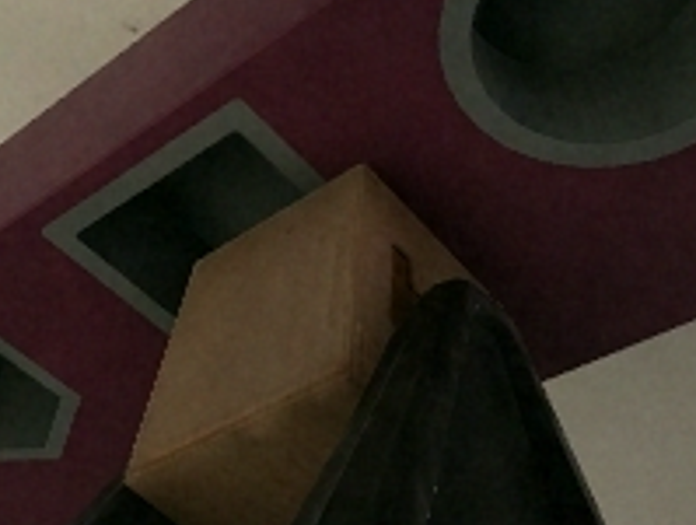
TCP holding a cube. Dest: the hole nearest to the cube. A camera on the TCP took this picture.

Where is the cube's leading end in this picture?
(346, 282)
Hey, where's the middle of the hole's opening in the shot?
(229, 254)
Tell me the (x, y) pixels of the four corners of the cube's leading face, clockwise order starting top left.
(193, 260), (363, 158), (503, 305), (331, 386)
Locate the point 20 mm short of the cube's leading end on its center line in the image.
(333, 421)
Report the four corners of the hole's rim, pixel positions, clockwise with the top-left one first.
(73, 235), (236, 128), (388, 273), (223, 357)
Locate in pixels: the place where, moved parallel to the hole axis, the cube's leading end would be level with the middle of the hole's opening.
(346, 273)
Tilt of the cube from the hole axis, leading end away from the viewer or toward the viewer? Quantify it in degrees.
Away, 2 deg
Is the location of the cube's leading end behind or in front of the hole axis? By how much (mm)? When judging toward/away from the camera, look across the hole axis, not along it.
Behind, 0.5 mm
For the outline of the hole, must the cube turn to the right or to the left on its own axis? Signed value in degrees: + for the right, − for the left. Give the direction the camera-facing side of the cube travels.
+1
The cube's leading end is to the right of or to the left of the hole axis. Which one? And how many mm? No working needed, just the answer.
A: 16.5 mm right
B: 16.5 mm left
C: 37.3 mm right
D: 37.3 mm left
A
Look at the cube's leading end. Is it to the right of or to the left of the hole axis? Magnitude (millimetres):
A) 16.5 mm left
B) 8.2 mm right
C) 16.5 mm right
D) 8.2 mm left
C
